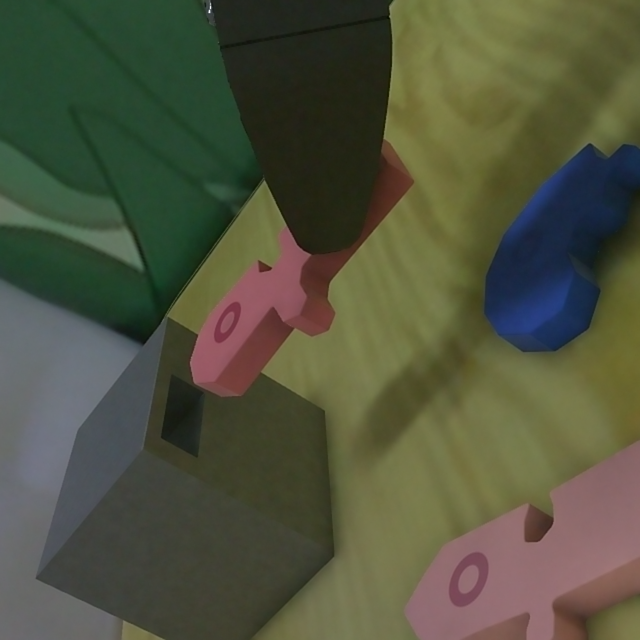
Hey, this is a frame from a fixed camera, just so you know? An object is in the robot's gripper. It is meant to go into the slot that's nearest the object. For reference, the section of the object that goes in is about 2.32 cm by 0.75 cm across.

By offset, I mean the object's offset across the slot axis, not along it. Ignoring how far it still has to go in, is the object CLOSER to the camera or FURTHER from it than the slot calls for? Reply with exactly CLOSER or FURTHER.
CLOSER

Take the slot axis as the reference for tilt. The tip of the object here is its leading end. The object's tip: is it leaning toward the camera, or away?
toward

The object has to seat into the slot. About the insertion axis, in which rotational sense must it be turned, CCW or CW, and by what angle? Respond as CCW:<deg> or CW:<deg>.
CW:9

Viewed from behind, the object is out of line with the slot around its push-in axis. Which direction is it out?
Counterclockwise

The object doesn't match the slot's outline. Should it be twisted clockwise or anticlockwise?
clockwise

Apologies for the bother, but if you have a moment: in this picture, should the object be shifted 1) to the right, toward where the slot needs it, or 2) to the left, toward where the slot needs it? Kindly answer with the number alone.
1

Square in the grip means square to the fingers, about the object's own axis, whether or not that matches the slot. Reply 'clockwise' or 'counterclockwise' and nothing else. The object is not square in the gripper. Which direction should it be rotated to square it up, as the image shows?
clockwise
